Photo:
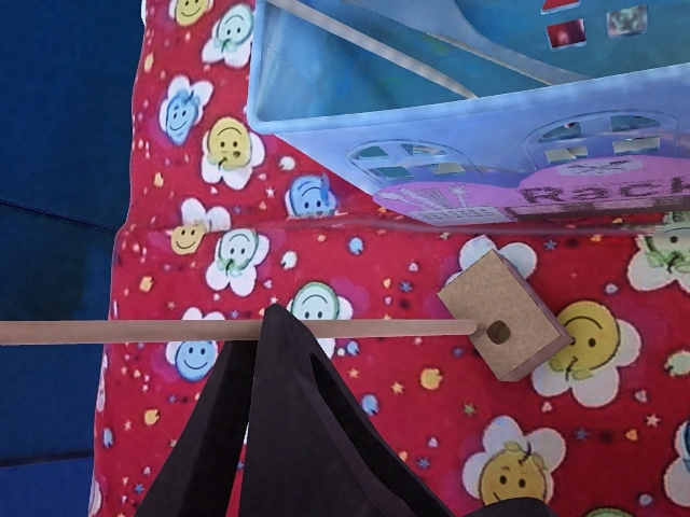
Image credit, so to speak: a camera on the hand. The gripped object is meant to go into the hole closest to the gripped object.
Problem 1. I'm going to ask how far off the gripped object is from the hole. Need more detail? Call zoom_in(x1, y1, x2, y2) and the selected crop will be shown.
zoom_in(430, 270, 560, 400)
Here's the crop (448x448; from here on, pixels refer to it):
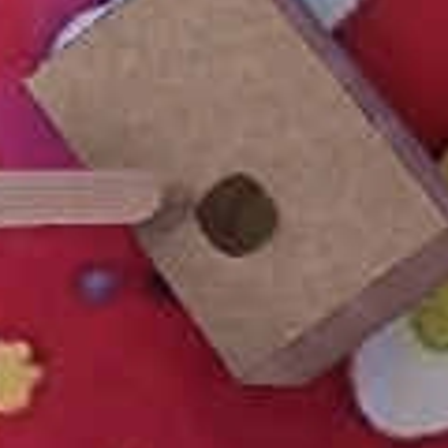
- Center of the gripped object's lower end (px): (142, 196)
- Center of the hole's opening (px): (236, 215)
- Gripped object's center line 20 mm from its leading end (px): (39, 197)
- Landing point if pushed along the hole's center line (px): (174, 205)
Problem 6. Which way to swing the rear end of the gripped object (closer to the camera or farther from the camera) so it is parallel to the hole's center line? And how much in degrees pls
Closer, 10°
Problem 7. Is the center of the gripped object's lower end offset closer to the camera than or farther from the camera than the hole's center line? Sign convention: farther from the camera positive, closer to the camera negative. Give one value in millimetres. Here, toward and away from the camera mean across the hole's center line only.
7
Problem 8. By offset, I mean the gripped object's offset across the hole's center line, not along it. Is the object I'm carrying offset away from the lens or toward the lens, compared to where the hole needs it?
It's offset away from the lens.
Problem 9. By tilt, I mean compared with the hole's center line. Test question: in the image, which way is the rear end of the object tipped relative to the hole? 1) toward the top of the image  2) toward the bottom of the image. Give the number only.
2
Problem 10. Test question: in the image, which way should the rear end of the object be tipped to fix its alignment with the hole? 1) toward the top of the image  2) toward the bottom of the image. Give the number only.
1
